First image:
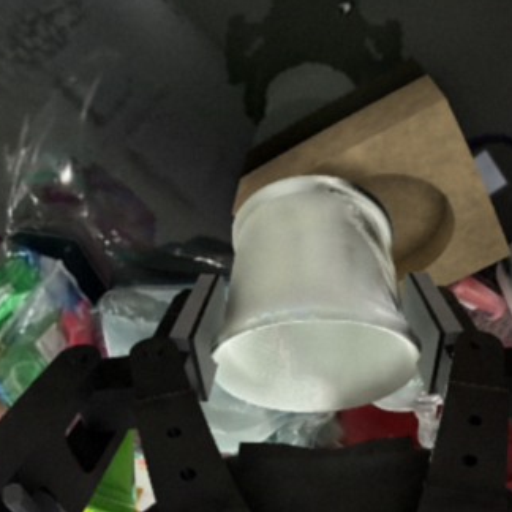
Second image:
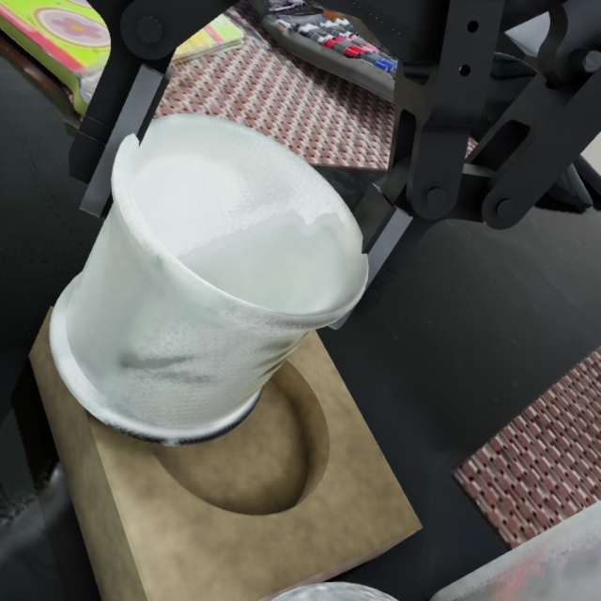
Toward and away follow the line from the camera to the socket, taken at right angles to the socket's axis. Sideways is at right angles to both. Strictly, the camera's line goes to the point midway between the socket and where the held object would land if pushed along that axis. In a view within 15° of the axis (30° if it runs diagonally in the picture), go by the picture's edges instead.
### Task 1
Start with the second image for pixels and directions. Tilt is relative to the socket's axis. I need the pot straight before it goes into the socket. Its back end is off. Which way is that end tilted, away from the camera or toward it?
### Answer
Toward the camera.
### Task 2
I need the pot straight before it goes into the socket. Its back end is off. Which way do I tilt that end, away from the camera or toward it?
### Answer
Away from the camera.
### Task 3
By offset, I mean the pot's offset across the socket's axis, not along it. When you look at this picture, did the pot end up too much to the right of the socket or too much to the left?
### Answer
left
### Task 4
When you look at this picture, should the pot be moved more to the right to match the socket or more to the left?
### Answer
right
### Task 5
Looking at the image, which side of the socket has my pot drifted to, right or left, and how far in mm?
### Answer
Left, 30.4 mm
